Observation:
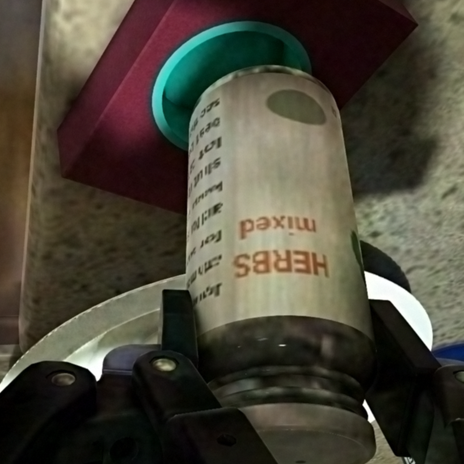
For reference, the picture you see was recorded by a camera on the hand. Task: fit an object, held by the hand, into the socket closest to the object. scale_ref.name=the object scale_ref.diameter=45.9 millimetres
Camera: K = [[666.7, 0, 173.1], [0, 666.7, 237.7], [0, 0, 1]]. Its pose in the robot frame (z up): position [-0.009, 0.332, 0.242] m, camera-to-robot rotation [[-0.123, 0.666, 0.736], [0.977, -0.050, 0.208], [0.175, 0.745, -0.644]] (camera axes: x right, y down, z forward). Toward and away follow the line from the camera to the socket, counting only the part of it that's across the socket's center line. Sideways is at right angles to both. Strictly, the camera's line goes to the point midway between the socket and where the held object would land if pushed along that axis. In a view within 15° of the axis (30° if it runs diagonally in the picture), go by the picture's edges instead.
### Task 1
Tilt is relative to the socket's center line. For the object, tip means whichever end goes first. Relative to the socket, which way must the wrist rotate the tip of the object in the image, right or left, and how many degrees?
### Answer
Left, 13 degrees
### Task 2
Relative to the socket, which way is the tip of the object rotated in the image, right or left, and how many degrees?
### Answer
Right, 13 degrees
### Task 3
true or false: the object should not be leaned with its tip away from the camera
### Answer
false
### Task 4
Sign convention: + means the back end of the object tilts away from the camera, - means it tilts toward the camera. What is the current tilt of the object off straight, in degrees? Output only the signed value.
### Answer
+2
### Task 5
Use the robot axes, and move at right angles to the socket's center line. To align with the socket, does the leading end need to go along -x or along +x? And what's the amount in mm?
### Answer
+x, 1.7 mm
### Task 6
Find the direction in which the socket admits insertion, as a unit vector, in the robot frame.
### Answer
[0.00, 0.00, -1.00]
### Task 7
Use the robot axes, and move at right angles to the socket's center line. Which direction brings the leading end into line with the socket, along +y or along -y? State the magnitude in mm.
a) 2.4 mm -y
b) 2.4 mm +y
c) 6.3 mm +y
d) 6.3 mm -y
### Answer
d
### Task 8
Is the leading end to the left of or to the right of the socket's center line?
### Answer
Right
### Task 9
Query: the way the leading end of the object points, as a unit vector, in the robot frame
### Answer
[-0.13, 0.19, -0.97]
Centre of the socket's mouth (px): (232, 94)
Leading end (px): (262, 116)
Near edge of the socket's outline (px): (209, 38)
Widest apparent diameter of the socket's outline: 146 px
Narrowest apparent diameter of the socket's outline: 112 px
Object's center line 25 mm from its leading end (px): (266, 177)
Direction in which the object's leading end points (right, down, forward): [0.03, -0.82, 0.57]
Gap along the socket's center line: 13.4 mm
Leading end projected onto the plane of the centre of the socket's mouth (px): (252, 90)
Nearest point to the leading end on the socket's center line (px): (242, 120)
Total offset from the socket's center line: 6.5 mm
